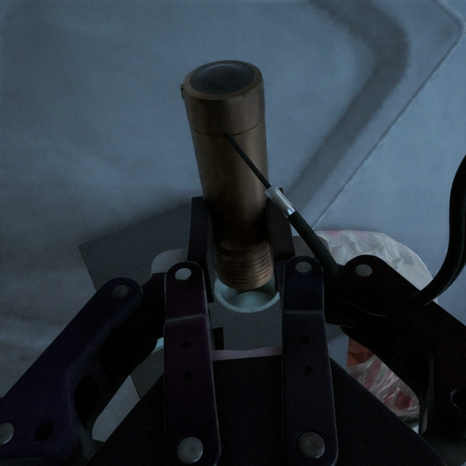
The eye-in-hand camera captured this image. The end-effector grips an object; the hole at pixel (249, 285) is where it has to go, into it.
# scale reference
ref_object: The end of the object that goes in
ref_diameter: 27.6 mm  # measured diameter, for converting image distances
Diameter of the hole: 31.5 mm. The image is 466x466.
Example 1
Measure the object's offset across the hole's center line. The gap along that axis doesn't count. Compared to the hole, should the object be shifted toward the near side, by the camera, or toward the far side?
Toward the far side, 18.6 mm.

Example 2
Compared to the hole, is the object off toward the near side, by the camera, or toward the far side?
Toward the near side, 18.6 mm.

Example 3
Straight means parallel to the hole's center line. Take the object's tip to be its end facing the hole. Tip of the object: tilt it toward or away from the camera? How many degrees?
Toward, 5°

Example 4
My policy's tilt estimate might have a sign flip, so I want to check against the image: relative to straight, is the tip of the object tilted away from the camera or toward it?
The tip is tilted away from the camera.

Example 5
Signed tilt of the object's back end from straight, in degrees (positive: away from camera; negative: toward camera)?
-5°
